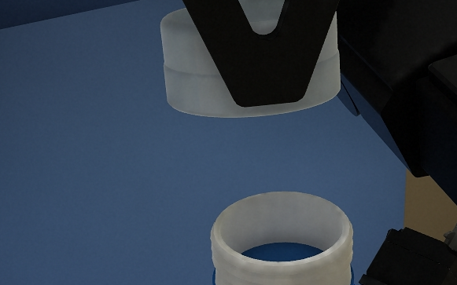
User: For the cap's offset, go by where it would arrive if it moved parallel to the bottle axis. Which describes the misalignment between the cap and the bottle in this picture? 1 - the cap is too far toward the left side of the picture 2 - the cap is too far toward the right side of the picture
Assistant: 1

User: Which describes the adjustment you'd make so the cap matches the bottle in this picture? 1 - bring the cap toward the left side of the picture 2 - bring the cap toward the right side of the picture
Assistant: 2

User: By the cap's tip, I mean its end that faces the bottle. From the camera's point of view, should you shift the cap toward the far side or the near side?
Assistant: The near side

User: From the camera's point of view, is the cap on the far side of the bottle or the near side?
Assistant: The far side

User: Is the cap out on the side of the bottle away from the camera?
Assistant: Yes

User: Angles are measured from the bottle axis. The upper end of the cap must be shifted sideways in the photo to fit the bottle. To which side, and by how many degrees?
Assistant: Right, 2°

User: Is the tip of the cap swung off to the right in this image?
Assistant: Yes.

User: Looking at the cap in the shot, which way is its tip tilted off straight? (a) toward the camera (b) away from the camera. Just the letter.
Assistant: a

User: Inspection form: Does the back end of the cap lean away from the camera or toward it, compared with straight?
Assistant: The back end leans 10° away from the camera.
